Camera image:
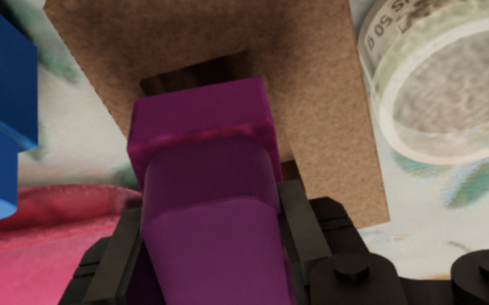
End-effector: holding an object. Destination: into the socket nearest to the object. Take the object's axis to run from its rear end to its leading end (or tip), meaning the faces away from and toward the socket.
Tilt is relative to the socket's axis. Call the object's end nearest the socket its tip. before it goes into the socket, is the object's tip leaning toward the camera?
no
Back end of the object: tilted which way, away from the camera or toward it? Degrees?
Toward the camera, 10°
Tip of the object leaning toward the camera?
No
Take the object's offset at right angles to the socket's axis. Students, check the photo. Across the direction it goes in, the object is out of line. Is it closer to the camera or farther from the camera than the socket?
Closer
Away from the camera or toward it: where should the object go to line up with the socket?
Away from it
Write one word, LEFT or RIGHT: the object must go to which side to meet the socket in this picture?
RIGHT
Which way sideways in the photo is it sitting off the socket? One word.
left
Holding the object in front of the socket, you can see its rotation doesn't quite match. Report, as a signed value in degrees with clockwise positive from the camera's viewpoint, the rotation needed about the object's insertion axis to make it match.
-8 degrees
